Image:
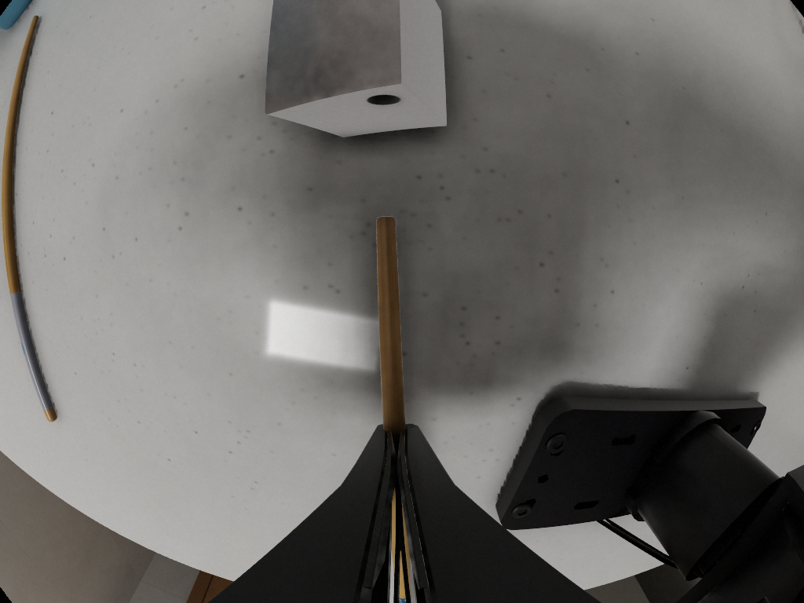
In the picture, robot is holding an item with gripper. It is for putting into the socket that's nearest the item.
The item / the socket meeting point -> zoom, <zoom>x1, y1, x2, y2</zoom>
<zoom>190, 80, 520, 410</zoom>
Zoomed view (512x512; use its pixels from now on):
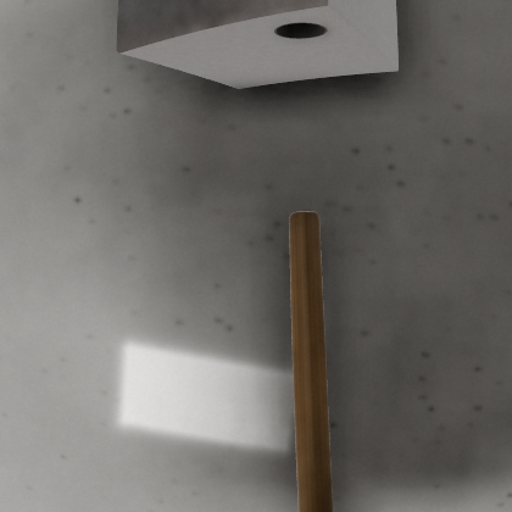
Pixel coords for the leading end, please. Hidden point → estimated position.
[304, 211]
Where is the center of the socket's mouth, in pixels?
[300, 31]
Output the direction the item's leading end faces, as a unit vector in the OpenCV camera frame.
[-0.02, -0.95, -0.30]
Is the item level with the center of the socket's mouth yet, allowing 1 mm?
No
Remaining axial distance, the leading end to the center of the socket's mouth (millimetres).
25.3 mm
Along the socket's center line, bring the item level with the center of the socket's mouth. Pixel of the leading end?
[300, 35]
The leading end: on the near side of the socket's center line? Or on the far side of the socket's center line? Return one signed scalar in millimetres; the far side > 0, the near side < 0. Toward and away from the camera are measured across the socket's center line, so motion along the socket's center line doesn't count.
+2.1
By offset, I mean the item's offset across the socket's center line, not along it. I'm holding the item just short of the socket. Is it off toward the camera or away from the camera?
It's off away from the camera.
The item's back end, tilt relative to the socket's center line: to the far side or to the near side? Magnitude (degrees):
Far side, 2 deg
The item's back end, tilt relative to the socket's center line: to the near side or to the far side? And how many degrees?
Far side, 2 deg
